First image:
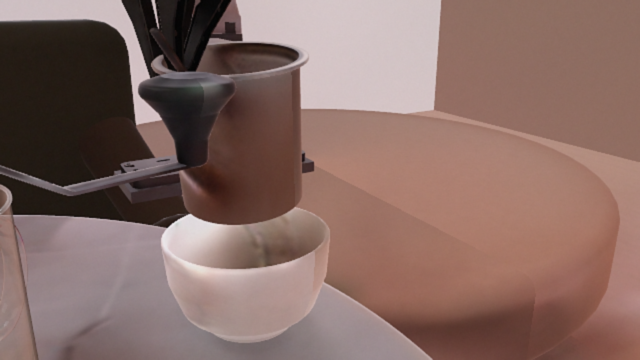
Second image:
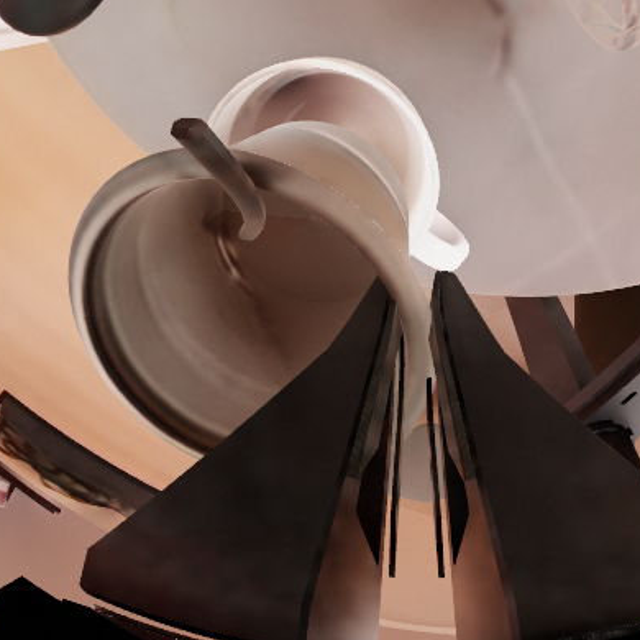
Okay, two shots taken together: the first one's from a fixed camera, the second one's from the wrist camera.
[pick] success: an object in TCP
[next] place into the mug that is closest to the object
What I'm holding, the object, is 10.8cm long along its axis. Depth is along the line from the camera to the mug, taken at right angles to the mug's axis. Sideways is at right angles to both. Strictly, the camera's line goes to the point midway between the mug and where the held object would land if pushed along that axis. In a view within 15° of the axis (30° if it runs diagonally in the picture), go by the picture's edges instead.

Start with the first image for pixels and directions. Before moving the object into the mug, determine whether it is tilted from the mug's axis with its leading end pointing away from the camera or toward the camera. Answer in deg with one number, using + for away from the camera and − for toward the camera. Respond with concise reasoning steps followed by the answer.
If it were straight, the object would be seen about 70° from end-on
It's seen about 63° from end-on
Its back end leans 70 - 63 = 7° toward the camera, so its leading end points away from the camera
Answer: +7
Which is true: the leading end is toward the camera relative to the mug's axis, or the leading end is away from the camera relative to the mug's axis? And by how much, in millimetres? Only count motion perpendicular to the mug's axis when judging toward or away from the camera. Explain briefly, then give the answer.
The first image: leading end at [243, 196], mug at [246, 231]
The second image: leading end at [311, 217], mug at [313, 186]
Let g be the gap along the axis, d the offset away from the first image's camera, and s the offset to the right in the first image
s ≈ -0.8 mm
In the first image it looks 21.7 mm out along the axis: 0.92 g + 0.4 d = 21.7
In the second image it looks 4.0 mm across the axis (right is positive): 0.84 d - 0.54 s = 4.0
Solving: g = 21.7 mm, d = 4.2 mm
Answer: away, 4.2 mm
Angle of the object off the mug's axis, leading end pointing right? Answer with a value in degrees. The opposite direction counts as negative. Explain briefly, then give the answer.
Leading end at [243, 196]
50 mm back along its center line: [237, 117]
If it were straight, that would be at [240, 114]
The difference has a component of 3.5 px left
At about 1.76 px/mm, that's 3.5 / 1.76 = 2.0 mm
Its back end leans asin(2.0 / 50) = 2° that way, so its leading end points right
Answer: +2
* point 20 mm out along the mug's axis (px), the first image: [245, 201]
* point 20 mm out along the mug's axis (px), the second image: [303, 207]
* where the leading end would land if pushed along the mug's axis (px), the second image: [320, 193]
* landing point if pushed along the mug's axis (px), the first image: [245, 229]
